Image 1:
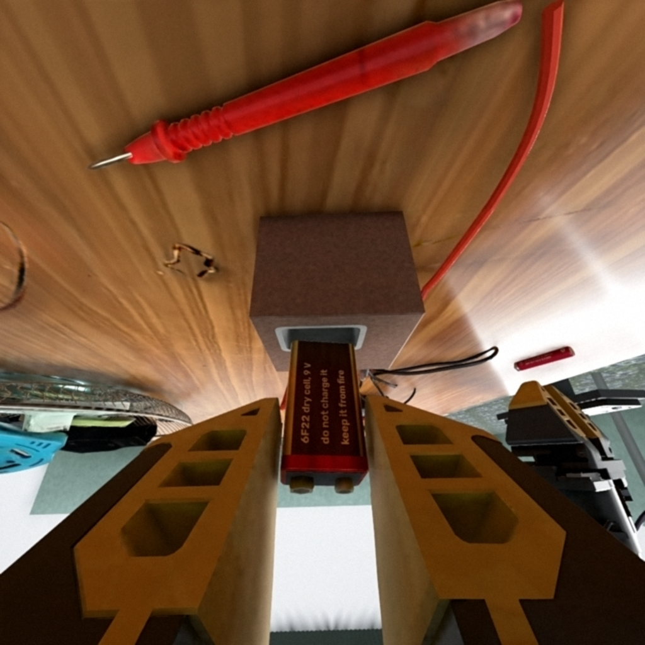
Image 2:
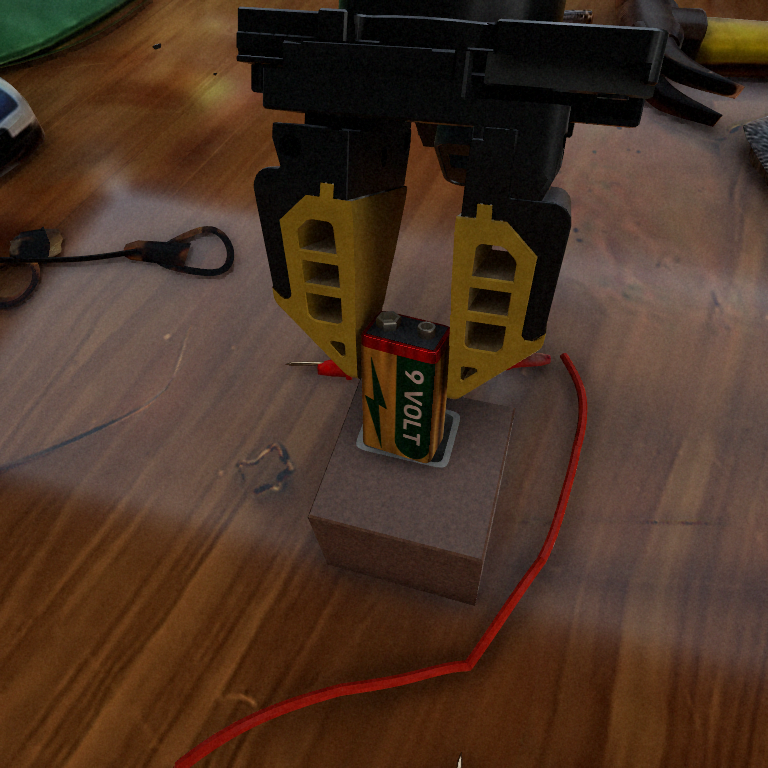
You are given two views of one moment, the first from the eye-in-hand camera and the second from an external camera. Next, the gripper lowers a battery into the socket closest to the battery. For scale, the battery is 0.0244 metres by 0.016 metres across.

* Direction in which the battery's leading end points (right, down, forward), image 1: [-0.01, -0.72, 0.70]
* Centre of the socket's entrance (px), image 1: (321, 339)
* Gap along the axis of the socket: 3 mm
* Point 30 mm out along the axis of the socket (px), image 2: (405, 381)
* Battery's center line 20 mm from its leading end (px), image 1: (322, 398)
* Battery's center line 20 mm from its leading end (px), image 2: (404, 395)
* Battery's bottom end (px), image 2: (403, 440)
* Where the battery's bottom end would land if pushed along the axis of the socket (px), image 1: (321, 345)
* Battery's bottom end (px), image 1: (321, 353)
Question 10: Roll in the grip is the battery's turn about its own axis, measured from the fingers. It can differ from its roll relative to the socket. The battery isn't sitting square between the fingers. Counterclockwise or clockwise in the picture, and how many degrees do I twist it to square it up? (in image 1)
Counterclockwise, 7°
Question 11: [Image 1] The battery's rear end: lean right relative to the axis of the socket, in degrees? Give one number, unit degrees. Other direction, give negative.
-1
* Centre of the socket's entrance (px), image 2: (408, 430)
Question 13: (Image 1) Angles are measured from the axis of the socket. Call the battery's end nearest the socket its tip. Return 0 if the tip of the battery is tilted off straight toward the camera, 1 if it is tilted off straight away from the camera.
1
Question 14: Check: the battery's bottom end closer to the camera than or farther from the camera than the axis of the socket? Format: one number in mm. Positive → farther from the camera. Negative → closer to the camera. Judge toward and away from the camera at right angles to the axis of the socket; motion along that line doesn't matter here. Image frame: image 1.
6
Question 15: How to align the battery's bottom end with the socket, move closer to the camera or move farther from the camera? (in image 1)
Closer
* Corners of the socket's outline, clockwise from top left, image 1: (280, 328), (361, 326), (355, 348), (287, 350)
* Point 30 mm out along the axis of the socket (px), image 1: (323, 421)
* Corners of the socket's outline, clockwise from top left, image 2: (377, 398), (454, 414), (441, 464), (361, 445)
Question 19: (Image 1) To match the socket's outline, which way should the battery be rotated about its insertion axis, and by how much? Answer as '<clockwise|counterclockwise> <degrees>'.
counterclockwise 6
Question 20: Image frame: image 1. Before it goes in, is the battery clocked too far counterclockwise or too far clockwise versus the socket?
clockwise
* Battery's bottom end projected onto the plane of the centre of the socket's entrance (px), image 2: (403, 445)
